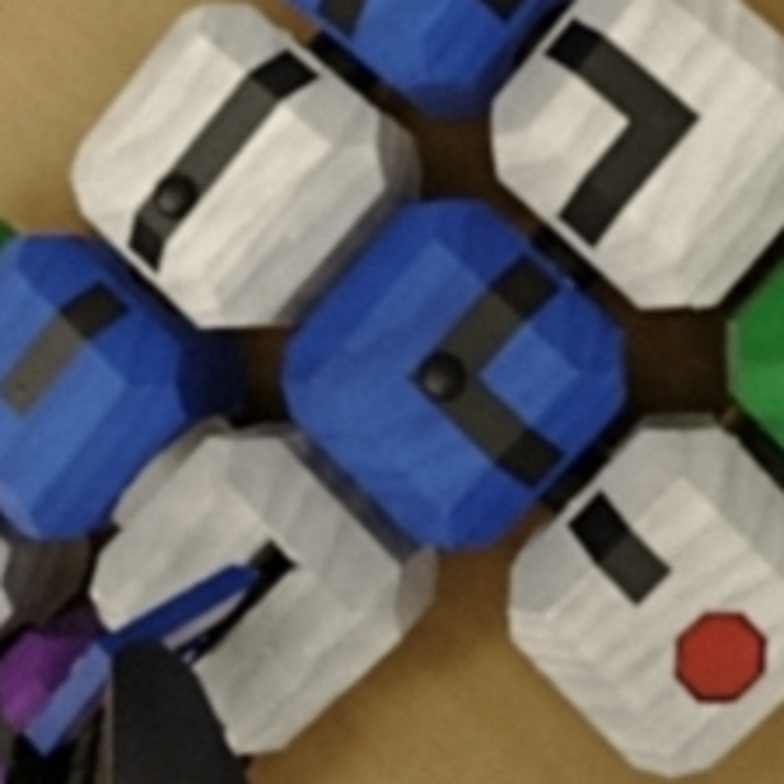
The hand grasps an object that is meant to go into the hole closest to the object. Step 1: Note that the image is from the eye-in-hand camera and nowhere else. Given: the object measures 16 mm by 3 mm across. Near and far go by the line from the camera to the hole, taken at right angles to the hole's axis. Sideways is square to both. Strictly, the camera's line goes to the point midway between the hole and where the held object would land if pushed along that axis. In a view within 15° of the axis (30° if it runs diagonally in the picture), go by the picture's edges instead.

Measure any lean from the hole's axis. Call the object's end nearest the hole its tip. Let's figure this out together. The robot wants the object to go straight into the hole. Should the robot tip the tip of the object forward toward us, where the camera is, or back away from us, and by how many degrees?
Back away from us, 20 degrees.
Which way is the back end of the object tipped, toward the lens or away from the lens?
Away from the lens
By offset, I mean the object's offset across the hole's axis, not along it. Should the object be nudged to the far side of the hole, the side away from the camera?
Yes
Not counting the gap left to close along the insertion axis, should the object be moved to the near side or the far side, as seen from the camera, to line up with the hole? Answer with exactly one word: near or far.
far
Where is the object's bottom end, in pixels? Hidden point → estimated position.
(220, 609)
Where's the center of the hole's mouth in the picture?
(227, 607)
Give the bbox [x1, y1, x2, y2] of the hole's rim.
[163, 539, 291, 668]
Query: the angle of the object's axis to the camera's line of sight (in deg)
44 degrees
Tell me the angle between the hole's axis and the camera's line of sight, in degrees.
24 degrees
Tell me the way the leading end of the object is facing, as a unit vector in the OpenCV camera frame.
[0.68, -0.23, 0.70]
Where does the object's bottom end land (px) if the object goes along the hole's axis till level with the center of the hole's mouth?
(231, 603)
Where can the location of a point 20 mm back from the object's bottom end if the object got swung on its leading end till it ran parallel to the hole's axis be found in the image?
(136, 660)
